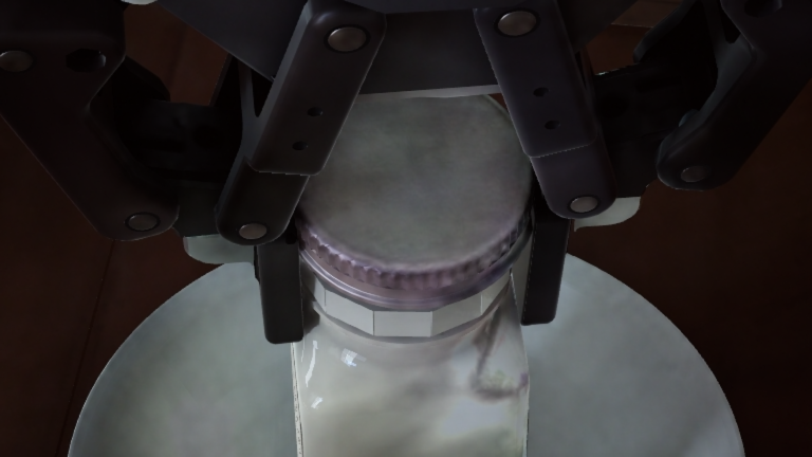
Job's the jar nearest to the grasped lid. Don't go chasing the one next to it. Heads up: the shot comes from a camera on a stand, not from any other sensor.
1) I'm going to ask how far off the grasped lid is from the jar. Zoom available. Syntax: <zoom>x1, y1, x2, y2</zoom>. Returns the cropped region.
<zoom>170, 0, 620, 450</zoom>
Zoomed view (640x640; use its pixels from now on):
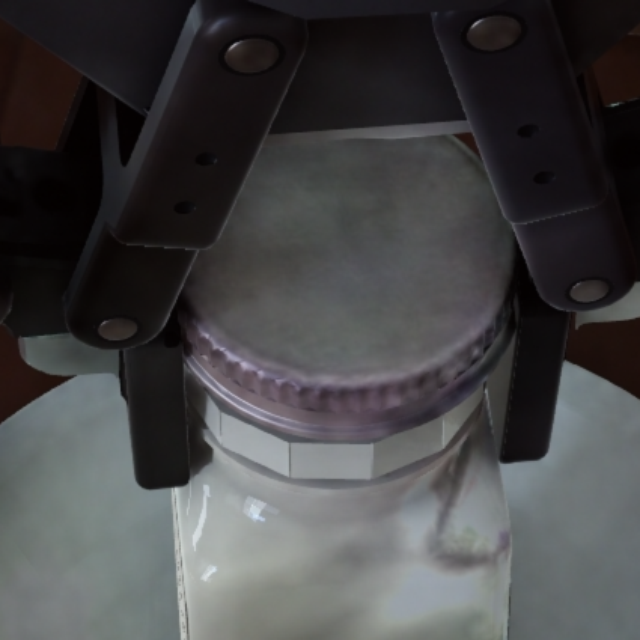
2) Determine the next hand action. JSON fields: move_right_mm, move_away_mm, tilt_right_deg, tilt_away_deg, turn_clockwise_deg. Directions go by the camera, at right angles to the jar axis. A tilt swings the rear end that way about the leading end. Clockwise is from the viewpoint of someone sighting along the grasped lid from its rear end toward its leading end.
{"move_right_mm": -0.9, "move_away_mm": 2.1, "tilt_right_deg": 0, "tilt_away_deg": 10, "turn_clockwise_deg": 0}
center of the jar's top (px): [334, 330]
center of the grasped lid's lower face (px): [341, 287]
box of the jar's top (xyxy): [182, 223, 485, 445]
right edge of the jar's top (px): [487, 329]
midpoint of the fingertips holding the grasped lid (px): [333, 418]
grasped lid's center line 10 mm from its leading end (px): [341, 241]
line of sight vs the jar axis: 43°
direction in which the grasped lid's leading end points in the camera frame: [0.00, 0.54, 0.84]
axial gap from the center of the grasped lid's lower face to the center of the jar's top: 10.1 mm
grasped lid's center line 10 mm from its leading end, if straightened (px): [340, 229]
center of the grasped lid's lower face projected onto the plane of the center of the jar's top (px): [341, 342]
